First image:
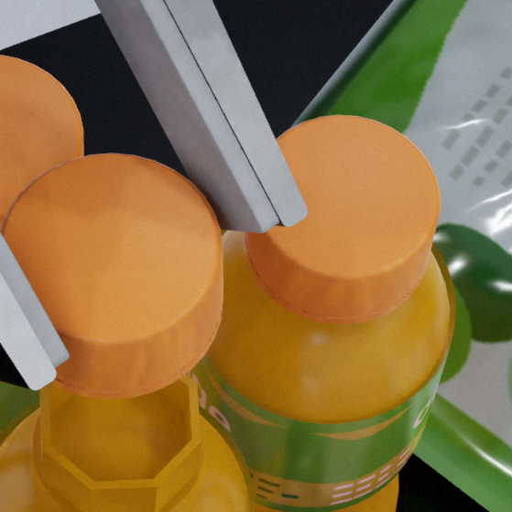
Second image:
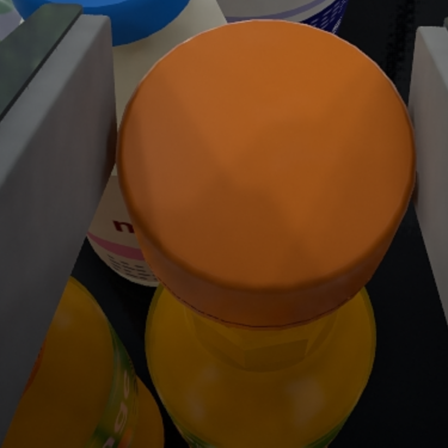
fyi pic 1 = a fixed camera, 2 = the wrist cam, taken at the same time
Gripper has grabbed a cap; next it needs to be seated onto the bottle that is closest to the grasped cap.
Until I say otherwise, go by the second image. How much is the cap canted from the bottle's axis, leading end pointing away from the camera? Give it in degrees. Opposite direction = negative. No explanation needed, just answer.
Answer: 3
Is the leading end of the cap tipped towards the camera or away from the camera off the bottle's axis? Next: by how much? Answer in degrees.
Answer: 3 degrees away
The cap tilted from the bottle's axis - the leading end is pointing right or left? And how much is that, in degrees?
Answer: 1 degree left
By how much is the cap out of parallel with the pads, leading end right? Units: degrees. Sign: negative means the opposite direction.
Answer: -1
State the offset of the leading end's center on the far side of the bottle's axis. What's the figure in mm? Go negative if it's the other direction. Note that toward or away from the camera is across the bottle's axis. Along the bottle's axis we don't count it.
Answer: -3.2
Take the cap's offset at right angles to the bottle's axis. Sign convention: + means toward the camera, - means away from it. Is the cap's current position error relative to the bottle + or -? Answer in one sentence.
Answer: The error is +.
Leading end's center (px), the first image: (113, 302)
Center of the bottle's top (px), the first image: (120, 415)
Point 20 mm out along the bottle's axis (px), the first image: (123, 363)
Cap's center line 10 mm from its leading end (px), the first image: (111, 270)
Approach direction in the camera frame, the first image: [-0.14, 0.46, 0.88]
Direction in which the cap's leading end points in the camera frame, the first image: [-0.09, 0.49, 0.87]
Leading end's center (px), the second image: (264, 199)
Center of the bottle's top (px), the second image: (262, 269)
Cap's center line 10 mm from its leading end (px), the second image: (266, 169)
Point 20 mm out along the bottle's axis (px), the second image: (263, 223)
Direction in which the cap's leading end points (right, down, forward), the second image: [-0.06, 0.46, 0.89]
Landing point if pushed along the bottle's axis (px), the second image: (262, 287)
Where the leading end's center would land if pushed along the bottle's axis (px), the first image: (108, 401)
